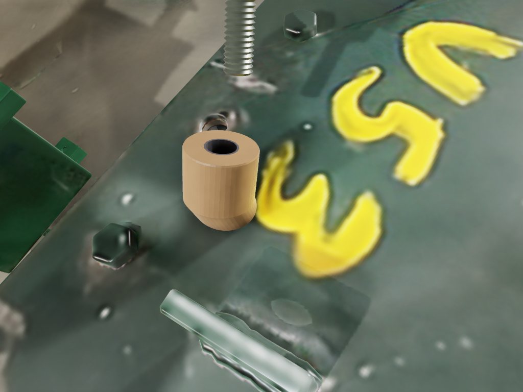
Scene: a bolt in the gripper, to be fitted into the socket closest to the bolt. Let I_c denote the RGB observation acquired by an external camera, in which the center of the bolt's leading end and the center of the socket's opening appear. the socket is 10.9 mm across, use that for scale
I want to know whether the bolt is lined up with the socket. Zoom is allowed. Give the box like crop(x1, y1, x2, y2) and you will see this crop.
crop(150, 0, 360, 210)
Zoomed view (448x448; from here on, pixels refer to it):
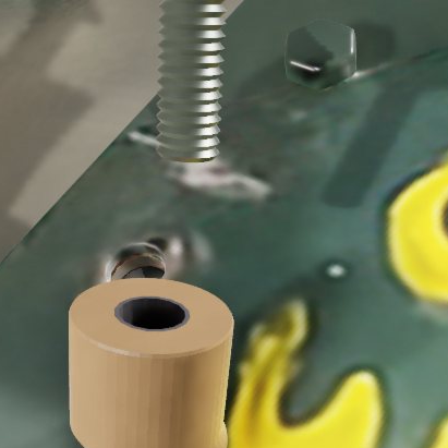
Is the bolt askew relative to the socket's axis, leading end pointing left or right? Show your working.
Leading end at (187, 156)
10 mm back along its center line: (189, 84)
If it were straight, that would be at (192, 85)
The difference has a component of 2.4 px left
At about 7.12 px/mm, that's 2.4 / 7.12 = 0.3 mm
Its tail end leans asin(0.3 / 10) = 2° that way, so its leading end points right
Answer: Right
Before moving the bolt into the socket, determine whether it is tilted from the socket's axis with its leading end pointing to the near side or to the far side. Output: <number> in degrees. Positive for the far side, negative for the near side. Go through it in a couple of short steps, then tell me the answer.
If it were straight, the bolt would be seen about 72° from end-on
It's seen about 78° from end-on
Its tail end leans 78 - 72 = 6° to the far side, so its leading end points to the near side
Answer: -6
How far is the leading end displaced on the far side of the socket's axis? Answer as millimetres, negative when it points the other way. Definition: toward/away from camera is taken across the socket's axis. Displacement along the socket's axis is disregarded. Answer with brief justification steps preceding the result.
Leading end at (187, 156), socket at (152, 313)
Gap along the axis ≈ 27.2 mm
Pushed straight in, it lands at (176, 320)
Its miss has a component of 5.9 px to the near side
Scale that way ≈ 2.84 px/mm
Offset = 5.9 / 2.84 = 2.1 mm
Answer: -2.1
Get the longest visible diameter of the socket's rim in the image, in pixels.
67 px
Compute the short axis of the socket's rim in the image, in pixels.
31 px
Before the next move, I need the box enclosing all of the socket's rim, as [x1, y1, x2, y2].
[118, 298, 185, 329]
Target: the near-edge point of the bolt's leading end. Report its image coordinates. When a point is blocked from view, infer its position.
(187, 163)
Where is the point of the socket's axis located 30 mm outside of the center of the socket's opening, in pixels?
(161, 130)
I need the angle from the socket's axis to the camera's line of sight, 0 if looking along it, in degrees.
62°
